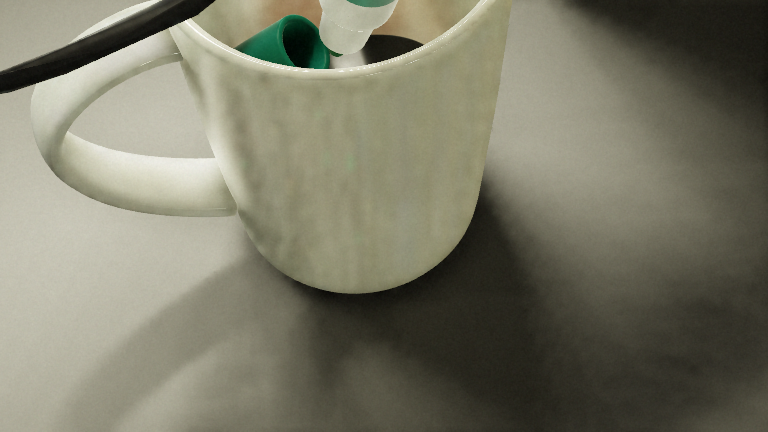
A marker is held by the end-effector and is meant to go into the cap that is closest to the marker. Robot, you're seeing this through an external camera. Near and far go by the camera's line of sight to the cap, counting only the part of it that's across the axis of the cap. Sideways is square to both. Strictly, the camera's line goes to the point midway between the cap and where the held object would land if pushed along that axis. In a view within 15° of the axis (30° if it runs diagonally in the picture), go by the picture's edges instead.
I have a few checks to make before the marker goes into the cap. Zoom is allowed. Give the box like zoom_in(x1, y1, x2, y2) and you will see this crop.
zoom_in(260, 0, 470, 210)
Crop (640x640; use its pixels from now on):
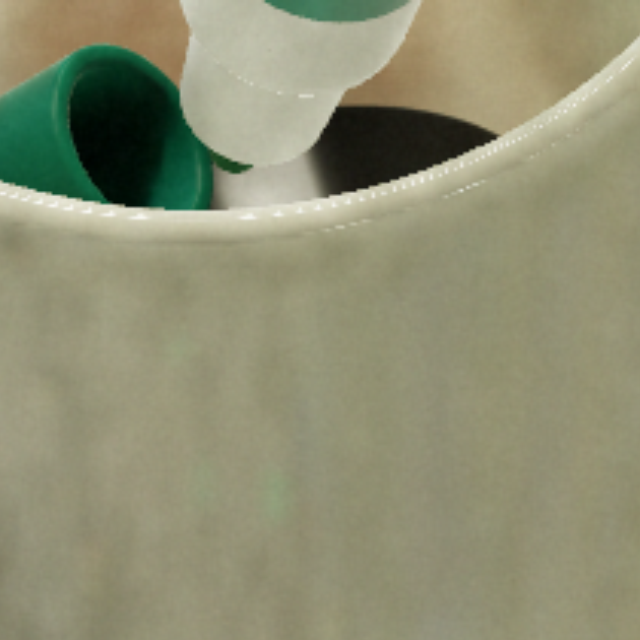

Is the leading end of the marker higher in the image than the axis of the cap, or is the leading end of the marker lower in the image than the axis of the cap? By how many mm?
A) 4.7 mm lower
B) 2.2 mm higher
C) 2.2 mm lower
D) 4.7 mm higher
A

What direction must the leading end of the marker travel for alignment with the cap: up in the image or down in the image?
Up

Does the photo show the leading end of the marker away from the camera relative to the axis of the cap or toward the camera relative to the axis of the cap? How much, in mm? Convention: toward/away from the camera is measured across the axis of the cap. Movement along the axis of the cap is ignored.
Away, 4.3 mm

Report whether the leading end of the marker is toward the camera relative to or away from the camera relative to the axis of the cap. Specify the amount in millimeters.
Away, 4.3 mm

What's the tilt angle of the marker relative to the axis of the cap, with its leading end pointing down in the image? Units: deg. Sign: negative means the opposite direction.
+20

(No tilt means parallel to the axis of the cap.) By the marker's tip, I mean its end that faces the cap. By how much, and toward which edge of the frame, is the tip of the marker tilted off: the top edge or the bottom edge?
20° toward the bottom edge

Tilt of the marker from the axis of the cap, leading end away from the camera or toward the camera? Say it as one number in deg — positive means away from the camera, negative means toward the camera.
+20

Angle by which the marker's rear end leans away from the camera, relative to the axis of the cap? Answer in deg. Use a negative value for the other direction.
-20

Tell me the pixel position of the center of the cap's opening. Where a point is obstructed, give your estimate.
(137, 143)

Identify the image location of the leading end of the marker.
(231, 157)

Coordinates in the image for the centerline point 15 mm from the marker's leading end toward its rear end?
(274, 46)

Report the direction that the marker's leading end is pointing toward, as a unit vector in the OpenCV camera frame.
[-0.22, 0.49, 0.84]

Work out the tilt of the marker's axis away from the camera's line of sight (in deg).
36 deg

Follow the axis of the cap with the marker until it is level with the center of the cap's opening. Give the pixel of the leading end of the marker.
(202, 176)

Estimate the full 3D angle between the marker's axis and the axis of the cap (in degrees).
28 deg
